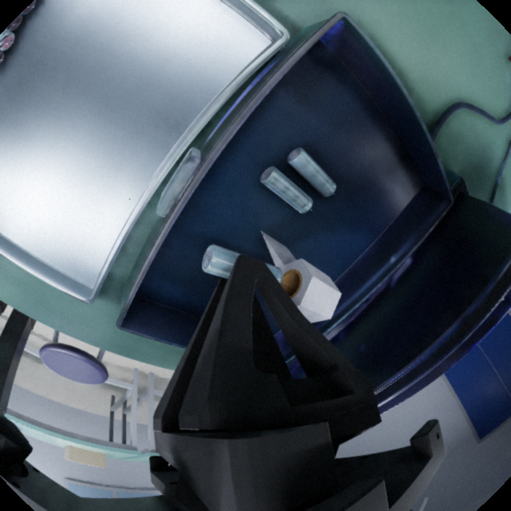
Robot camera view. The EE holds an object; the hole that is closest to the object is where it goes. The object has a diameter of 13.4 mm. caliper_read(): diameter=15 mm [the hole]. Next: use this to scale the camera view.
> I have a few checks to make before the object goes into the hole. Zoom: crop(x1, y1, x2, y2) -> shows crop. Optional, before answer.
crop(200, 200, 330, 330)
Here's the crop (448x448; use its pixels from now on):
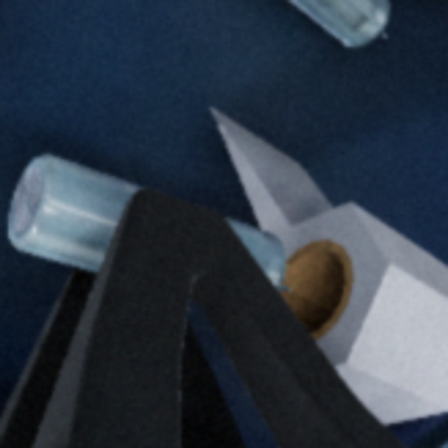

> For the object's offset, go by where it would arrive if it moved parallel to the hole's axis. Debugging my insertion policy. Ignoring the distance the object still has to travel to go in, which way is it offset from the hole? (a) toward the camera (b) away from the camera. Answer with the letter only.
b

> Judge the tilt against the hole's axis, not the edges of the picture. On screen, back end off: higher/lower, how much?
Lower, 8°

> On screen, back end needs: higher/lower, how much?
Higher, 8°

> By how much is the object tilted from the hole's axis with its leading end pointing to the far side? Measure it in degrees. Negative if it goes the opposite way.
-3

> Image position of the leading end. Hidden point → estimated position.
(282, 281)

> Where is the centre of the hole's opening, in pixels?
(309, 292)

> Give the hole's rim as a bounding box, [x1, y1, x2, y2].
[274, 249, 345, 336]

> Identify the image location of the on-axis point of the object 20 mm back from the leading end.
(178, 248)

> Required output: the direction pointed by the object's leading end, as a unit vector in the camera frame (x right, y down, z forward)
[0.82, 0.30, 0.48]

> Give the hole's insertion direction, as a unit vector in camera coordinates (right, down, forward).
[0.74, 0.42, 0.53]

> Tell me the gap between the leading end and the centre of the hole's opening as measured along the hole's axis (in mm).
4.5 mm

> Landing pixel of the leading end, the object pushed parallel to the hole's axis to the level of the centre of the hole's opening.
(300, 290)
